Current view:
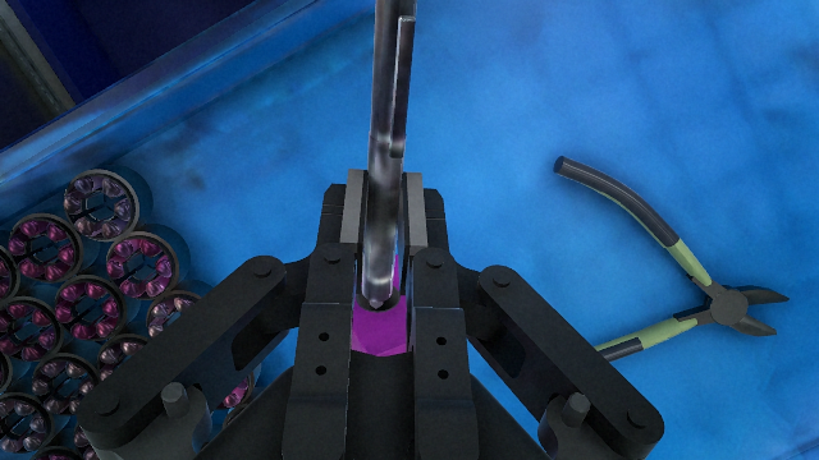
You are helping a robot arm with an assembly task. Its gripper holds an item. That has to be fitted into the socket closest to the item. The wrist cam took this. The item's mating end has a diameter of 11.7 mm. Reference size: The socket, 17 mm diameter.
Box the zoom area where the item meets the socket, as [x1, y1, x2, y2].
[290, 190, 440, 340]
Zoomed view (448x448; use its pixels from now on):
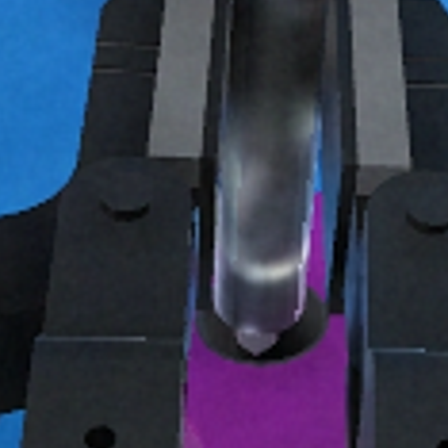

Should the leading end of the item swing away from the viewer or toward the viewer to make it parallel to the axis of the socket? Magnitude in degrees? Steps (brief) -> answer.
Leading end at (255, 352)
50 mm back along its center line: (274, 68)
If it were straight, that would be at (248, 47)
The difference has a component of 19.8 px toward the viewer
At about 4.92 px/mm, that's 19.8 / 4.92 = 4.0 mm
Its rear end leans asin(4.0 / 50) = 5° that way, so its leading end points away from the viewer
Final answer: toward, 5°

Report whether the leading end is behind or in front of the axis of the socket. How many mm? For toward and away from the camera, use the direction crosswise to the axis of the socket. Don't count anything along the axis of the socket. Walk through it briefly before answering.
Leading end at (255, 352), socket at (262, 318)
Gap along the axis ≈ 1.8 mm
Pushed straight in, it lands at (255, 361)
Its miss has a component of 43.1 px toward the viewer
Scale that way ≈ 5.11 px/mm
Offset = 43.1 / 5.11 = 8.4 mm
Final answer: in front, 8.4 mm

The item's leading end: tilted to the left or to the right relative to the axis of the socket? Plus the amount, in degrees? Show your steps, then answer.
Leading end at (255, 352)
50 mm back along its center line: (274, 68)
If it were straight, that would be at (248, 47)
The difference has a component of 25.7 px to the right
At about 8.56 px/mm, that's 25.7 / 8.56 = 3.0 mm
Its rear end leans asin(3.0 / 50) = 3° that way, so its leading end points to the left
Final answer: left, 3°

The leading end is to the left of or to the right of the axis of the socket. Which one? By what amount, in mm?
left, 1.0 mm

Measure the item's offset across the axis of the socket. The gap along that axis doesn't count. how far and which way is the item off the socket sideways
1.0 mm left

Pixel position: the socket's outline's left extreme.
(200, 320)

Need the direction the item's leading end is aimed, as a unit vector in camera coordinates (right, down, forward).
[-0.08, 0.75, 0.66]

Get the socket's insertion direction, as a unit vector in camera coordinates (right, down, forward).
[-0.02, 0.80, 0.60]

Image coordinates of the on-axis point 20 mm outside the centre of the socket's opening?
(260, 208)
